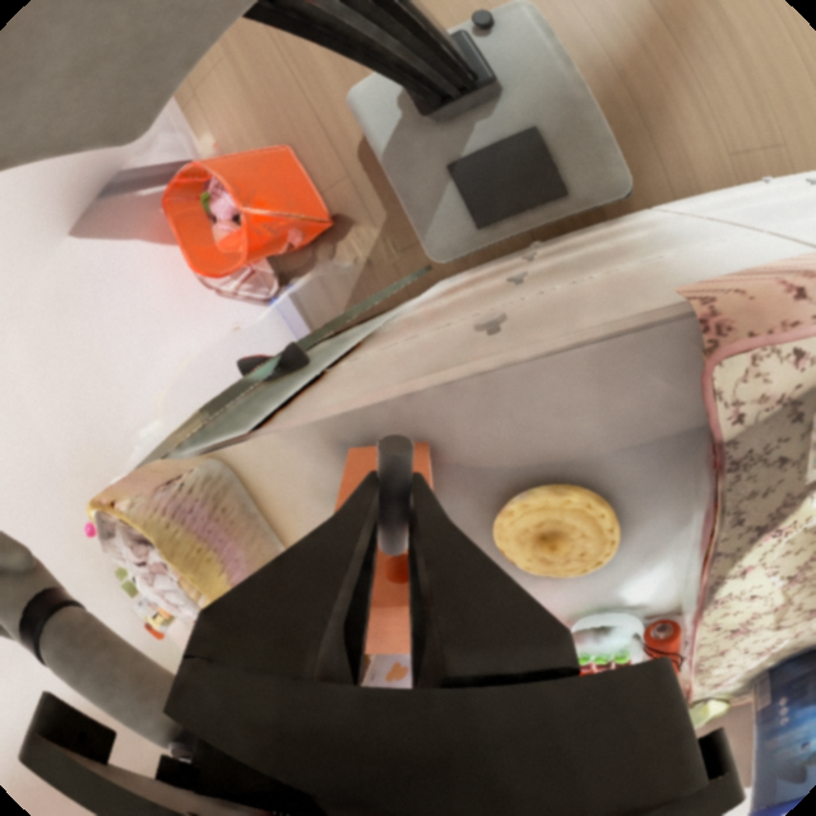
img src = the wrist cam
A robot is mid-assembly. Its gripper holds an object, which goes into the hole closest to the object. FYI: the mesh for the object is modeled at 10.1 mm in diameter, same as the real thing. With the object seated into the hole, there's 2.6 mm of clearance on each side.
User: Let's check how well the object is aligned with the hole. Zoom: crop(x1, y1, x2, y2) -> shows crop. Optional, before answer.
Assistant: crop(290, 450, 480, 640)
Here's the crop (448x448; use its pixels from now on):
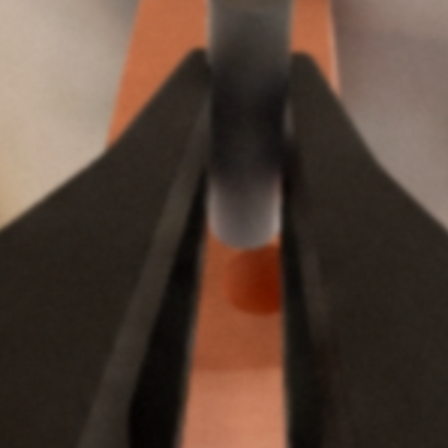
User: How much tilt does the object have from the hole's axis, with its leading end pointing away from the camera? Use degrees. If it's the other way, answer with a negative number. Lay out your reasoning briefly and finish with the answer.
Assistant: If it were straight, the object would be seen about 40° from end-on
It's seen about 38° from end-on
Its back end leans 40 - 38 = 2° closer to the camera, so its leading end points farther from the camera
Final answer: 2
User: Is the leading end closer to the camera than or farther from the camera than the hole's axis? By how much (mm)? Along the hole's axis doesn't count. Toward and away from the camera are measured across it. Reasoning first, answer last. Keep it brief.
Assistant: Leading end at (244, 228), hole at (265, 278)
Gap along the axis ≈ 24.5 mm
Pushed straight in, it lands at (265, 318)
Its miss has a component of 39.3 px closer to the camera
Scale that way ≈ 4.7 px/mm
Offset = 39.3 / 4.7 = 8.4 mm
Final answer: 8.4 mm closer
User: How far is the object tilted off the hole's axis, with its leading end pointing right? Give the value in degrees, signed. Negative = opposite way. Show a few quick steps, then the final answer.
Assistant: Leading end at (244, 228)
30 mm back along its center line: (248, 79)
If it were straight, that would be at (210, 77)
The difference has a component of 36.0 px right
At about 8.03 px/mm, that's 36.0 / 8.03 = 4.5 mm
Its back end leans asin(4.5 / 30) = 9° that way, so its leading end points left
Final answer: -9
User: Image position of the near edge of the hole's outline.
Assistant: (273, 313)
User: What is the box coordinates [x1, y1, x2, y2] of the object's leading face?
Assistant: [209, 202, 279, 255]
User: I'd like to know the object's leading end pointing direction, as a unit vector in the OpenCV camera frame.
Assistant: [-0.04, 0.86, 0.52]
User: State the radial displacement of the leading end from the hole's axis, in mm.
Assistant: 8.5
